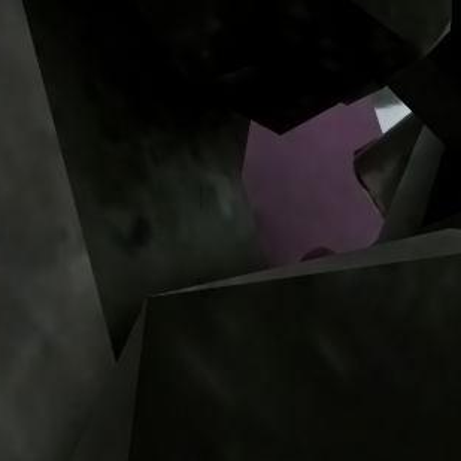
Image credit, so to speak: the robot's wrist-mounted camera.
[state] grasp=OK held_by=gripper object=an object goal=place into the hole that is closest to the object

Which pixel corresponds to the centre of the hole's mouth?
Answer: x=344, y=313
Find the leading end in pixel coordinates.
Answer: x=385, y=208
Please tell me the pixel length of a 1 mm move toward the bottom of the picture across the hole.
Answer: 9.0
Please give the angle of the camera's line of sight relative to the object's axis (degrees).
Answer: 82 deg
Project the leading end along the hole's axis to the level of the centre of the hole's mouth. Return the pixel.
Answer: x=311, y=252
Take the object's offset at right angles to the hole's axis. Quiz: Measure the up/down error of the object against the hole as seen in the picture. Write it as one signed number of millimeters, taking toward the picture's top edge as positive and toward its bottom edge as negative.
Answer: +8 mm
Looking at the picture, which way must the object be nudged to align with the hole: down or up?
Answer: Down
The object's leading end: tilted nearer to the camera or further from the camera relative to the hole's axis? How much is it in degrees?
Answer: nearer, 15 deg
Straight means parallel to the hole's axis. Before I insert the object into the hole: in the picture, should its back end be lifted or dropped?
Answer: Dropped
